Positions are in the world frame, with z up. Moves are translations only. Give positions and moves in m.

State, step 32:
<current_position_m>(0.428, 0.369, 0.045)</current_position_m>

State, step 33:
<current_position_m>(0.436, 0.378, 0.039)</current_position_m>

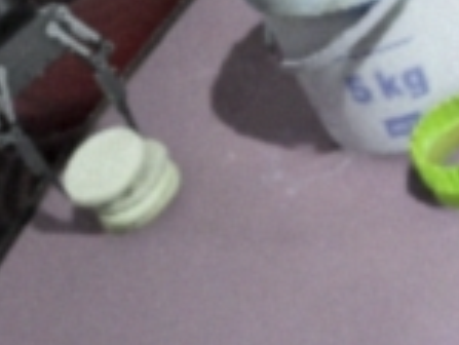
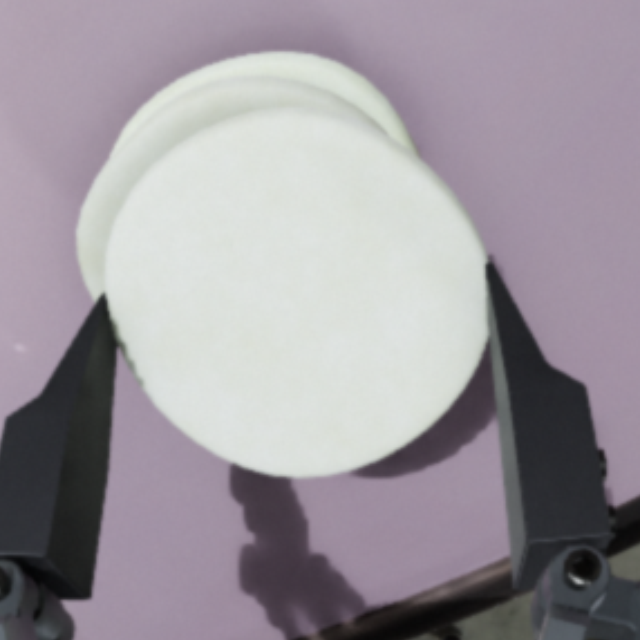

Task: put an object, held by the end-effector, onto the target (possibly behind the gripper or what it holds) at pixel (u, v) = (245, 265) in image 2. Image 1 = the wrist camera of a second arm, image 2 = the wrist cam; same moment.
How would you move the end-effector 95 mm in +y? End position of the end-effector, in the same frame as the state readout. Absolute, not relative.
(0.436, 0.473, 0.039)
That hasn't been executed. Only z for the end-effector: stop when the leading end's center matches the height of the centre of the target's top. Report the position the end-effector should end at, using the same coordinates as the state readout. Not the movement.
(0.436, 0.378, 0.030)
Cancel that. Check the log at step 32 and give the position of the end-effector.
(0.428, 0.369, 0.045)
